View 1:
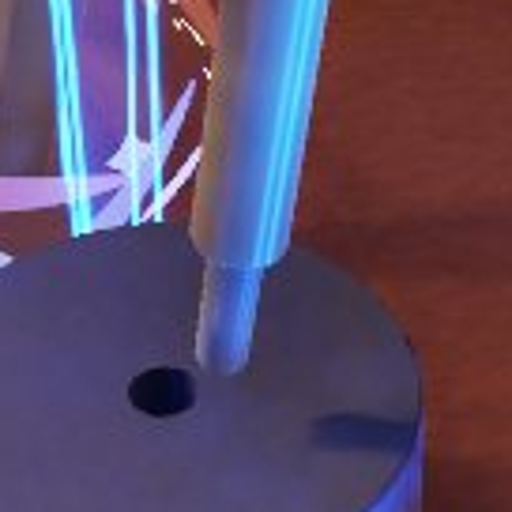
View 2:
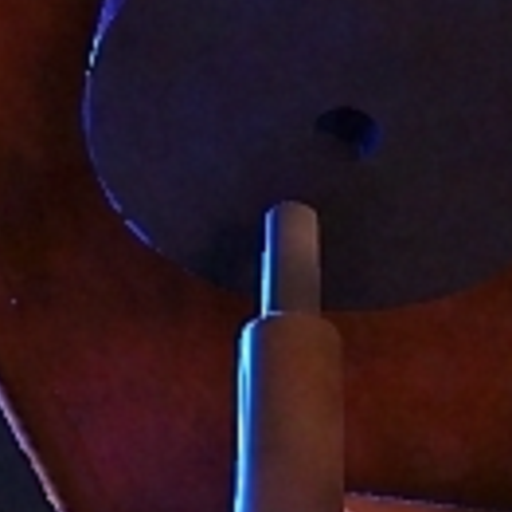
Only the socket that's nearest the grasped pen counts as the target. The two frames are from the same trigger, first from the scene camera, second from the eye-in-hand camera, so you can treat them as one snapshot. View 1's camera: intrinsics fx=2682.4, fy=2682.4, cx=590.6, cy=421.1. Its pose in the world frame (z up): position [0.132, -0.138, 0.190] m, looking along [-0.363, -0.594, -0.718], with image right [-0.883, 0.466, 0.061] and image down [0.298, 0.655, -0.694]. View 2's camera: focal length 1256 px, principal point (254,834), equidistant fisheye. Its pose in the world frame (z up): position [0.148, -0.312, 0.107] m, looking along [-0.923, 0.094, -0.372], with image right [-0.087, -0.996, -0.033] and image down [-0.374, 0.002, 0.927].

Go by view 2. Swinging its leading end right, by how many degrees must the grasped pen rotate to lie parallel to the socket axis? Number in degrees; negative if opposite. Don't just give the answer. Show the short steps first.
Leading end at (292,216)
20 mm back along its center line: (291,391)
If it were straight, that would be at (288,368)
The difference has a component of 1.9 px right
At about 11.83 px/mm, that's 1.9 / 11.83 = 0.2 mm
Its tail end leans asin(0.2 / 20) = 1° that way, so its leading end points left
Answer: +1
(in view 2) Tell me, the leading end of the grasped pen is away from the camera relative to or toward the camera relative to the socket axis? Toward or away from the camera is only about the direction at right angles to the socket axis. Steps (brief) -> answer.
View 2: leading end at (292,216), socket at (344,135)
View 1: leading end at (220,359), socket at (163,391)
Let g be the gap along the axis, d the offset away from view 2's camera, and s the offset to the right in view 2
s ≈ -4.9 mm
In view 2 it looks 7.7 mm out along the axis: 0.59 g + 0.8 d + 0.03 s = 7.7
In view 1 it looks 5.4 mm across the axis (right is positive): 0.96 d - 0.27 s = 5.4
Solving: g = 7.5 mm, d = 4.2 mm
Answer: Away
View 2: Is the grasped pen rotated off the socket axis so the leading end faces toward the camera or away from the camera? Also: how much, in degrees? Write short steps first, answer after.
If it were straight, the grasped pen would be seen about 40° from end-on
It's seen about 49° from end-on
Its tail end leans 49 - 40 = 9° away from the camera, so its leading end points toward the camera
Answer: 9 degrees toward
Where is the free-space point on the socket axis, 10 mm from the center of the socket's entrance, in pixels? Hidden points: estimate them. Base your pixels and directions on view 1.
(157,315)
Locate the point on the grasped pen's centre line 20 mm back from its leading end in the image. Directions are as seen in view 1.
(246,189)
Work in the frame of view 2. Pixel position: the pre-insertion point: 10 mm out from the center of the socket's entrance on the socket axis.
(346,199)
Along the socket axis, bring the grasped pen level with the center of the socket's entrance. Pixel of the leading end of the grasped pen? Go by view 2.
(293,169)
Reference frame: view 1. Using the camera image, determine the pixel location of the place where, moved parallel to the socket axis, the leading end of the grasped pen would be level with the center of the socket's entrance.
(223,414)
